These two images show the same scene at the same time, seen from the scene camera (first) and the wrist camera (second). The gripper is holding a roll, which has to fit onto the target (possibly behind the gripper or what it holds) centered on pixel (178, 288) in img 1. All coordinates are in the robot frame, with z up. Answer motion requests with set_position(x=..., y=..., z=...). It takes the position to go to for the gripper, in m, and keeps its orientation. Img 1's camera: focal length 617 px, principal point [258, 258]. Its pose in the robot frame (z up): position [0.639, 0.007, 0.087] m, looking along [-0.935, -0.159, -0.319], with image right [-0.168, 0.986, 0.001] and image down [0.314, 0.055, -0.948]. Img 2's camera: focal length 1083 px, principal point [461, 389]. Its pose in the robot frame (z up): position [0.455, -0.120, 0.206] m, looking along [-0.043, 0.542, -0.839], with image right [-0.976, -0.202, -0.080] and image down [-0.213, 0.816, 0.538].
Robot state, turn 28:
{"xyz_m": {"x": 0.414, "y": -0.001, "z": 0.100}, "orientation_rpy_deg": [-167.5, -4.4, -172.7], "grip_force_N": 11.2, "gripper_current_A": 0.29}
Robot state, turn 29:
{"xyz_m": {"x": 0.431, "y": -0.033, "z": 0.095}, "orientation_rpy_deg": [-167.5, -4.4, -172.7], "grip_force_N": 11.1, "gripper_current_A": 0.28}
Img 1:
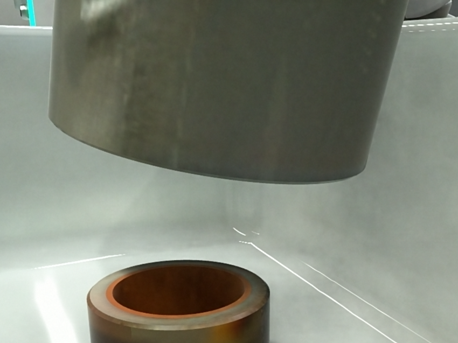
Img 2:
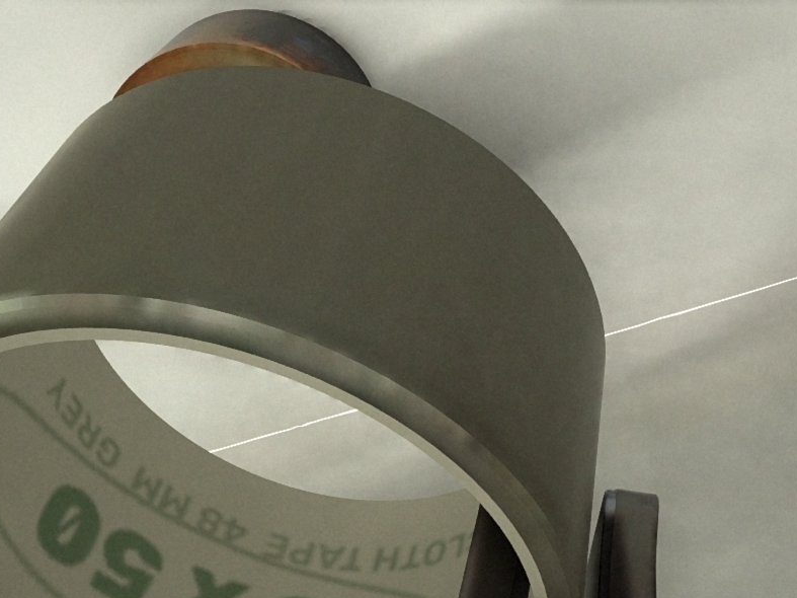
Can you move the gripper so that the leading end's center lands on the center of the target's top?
set_position(x=0.455, y=-0.037, z=0.058)
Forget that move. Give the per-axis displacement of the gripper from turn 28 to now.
{"x": 0.017, "y": -0.032, "z": -0.005}
